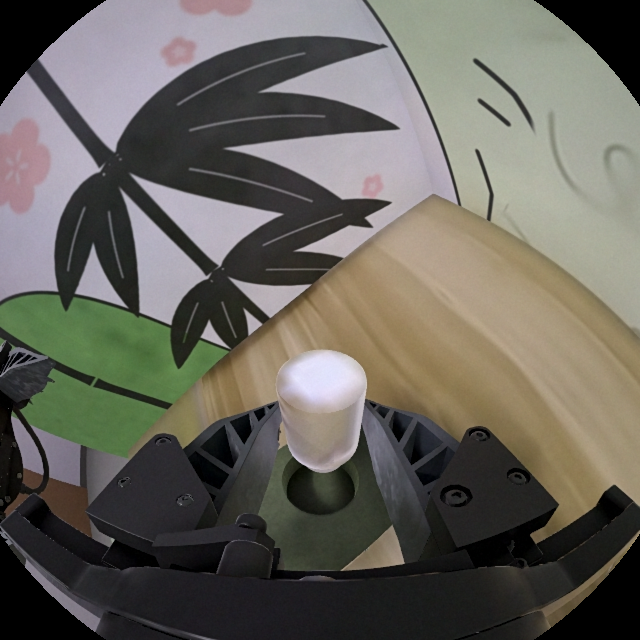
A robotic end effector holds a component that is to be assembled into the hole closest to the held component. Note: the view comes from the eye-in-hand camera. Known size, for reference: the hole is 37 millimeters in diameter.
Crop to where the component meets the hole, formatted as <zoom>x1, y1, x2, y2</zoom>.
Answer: <zoom>190, 350, 430, 590</zoom>
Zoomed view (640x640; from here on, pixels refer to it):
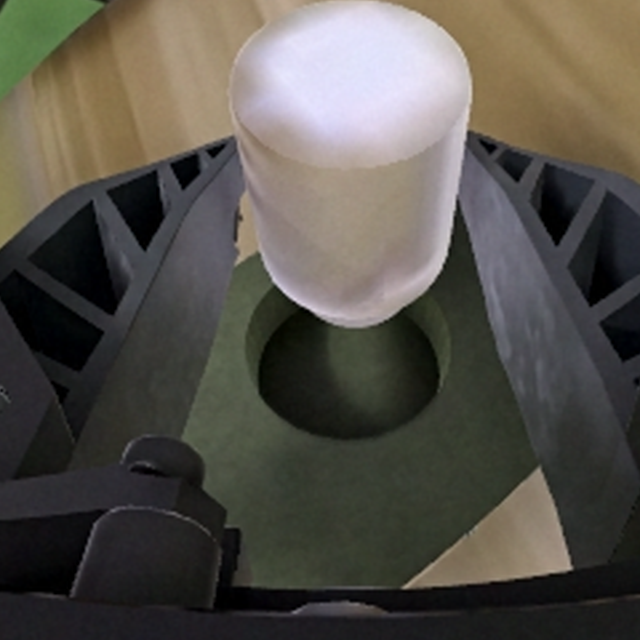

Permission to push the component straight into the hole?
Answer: No. Tilt the component's back end 4 deg closer to the camera, pivoting on its leading end. Shift the component 1.6 mm left and 13.7 mm closer to the camera. Then guide it straight in.
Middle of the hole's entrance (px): x=347, y=344
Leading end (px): x=355, y=277
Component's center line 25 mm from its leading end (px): x=353, y=204
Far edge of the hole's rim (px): x=346, y=257
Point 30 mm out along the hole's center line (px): x=345, y=277
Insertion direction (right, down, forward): [0.01, 0.81, 0.59]
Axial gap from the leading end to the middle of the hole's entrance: 0.8 mm
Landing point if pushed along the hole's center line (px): x=355, y=278
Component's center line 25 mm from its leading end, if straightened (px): x=355, y=212
